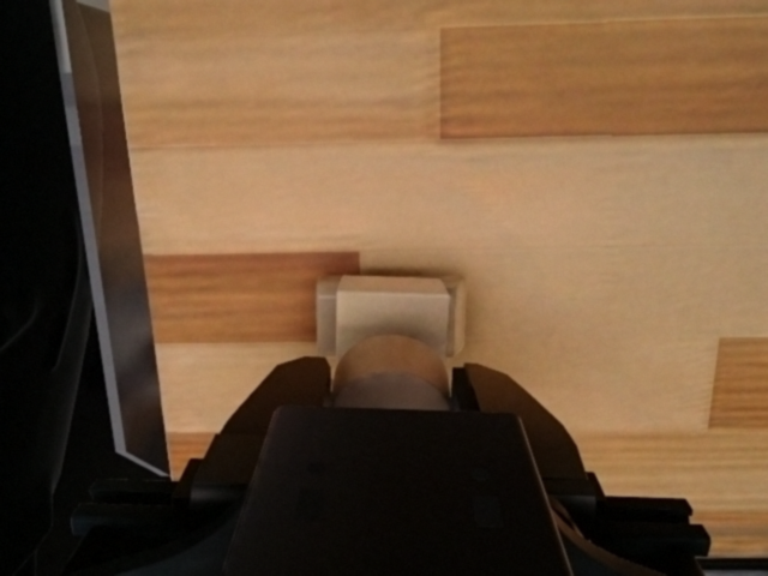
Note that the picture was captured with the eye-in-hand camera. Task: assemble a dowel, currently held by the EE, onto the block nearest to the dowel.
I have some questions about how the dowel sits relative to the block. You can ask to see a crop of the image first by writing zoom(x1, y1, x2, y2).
zoom(230, 220, 500, 490)
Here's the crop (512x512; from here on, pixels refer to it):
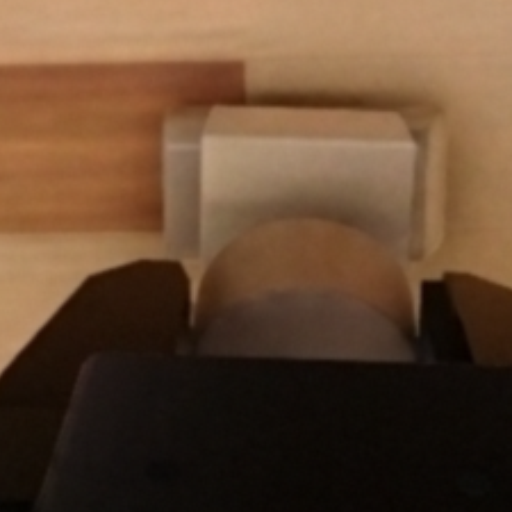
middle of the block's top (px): (305, 240)
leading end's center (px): (304, 307)
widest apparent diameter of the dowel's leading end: 216 px
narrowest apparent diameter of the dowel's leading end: 175 px
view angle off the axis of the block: 21.3°
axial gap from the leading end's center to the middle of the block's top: 17.5 mm
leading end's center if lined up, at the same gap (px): (302, 291)
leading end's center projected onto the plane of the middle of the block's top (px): (307, 255)
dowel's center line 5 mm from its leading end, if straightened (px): (303, 325)

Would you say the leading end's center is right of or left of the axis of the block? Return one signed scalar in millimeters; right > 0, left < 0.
0.4

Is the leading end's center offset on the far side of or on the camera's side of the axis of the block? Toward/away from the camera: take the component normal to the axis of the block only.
far side

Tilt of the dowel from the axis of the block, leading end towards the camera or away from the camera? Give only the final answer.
towards

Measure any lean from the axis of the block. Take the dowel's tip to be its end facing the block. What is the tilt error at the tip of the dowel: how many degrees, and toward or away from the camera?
11.9° toward the camera
